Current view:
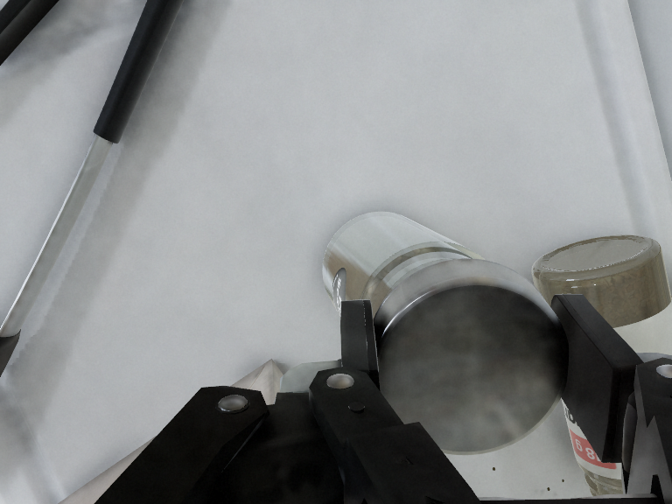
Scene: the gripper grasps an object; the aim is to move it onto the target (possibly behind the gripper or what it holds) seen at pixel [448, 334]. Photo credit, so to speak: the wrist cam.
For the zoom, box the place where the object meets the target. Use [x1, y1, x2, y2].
[330, 220, 600, 490]
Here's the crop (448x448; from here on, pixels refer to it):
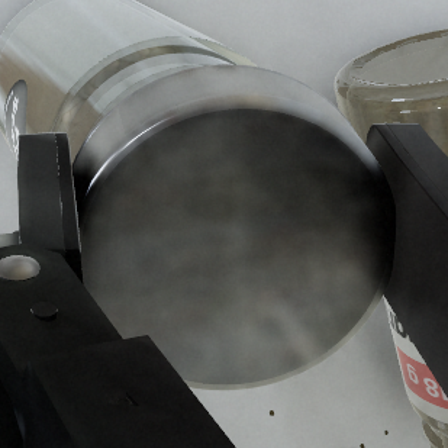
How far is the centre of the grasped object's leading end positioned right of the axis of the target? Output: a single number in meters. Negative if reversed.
0.000
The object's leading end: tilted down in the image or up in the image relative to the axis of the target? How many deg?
up, 9°
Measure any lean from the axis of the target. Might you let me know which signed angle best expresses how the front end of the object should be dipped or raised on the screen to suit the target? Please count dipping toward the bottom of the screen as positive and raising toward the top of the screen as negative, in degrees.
+9°
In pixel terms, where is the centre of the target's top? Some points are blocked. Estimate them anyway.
(196, 190)
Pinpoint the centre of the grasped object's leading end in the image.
(217, 209)
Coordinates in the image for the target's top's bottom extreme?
(192, 312)
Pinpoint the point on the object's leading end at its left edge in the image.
(62, 207)
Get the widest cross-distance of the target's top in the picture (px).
256 px
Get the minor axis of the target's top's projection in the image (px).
237 px
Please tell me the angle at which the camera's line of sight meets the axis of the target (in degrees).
23°
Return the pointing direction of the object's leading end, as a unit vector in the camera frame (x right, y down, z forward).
[-0.01, -0.32, 0.95]
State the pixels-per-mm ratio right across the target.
6.4
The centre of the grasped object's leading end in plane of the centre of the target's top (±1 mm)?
no
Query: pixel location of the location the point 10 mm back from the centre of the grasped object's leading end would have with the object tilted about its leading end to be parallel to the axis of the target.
(239, 231)
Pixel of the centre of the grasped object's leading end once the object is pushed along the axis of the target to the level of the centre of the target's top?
(198, 191)
